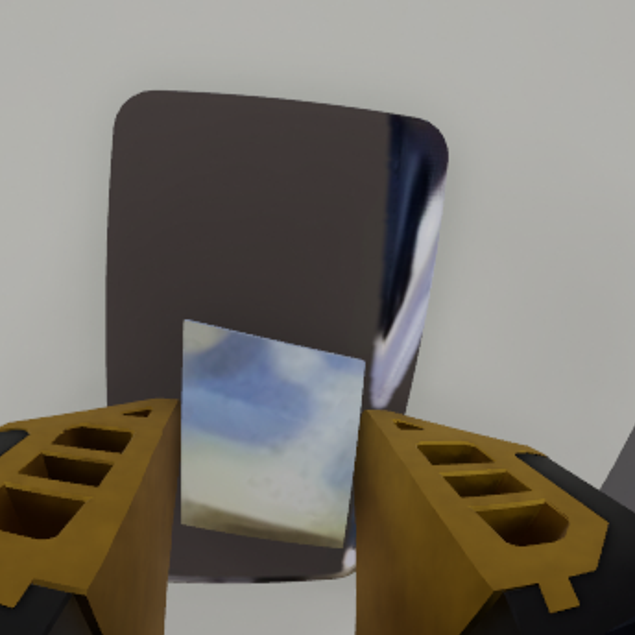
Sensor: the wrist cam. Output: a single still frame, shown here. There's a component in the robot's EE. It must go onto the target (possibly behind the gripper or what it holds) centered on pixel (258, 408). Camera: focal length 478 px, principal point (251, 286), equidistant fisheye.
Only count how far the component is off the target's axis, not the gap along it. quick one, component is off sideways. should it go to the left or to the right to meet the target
to the left
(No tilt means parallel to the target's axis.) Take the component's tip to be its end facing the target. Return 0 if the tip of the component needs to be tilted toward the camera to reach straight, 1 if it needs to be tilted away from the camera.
0
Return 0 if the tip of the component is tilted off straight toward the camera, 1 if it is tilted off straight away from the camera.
1
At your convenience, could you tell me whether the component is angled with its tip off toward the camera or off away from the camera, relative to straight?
Away
